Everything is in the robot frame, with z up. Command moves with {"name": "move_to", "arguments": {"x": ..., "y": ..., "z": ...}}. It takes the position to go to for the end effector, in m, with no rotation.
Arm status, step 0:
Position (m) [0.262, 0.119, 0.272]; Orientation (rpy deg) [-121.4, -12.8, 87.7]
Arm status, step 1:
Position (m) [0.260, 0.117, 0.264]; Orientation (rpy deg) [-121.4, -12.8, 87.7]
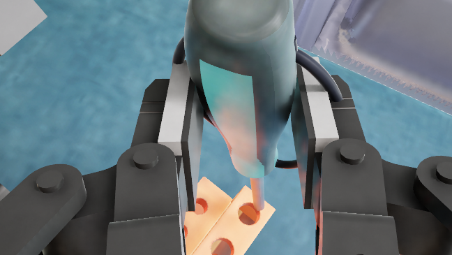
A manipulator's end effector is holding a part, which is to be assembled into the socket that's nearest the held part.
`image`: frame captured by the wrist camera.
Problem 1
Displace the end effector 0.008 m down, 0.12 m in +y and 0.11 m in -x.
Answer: {"name": "move_to", "arguments": {"x": 0.150, "y": 0.237, "z": 0.256}}
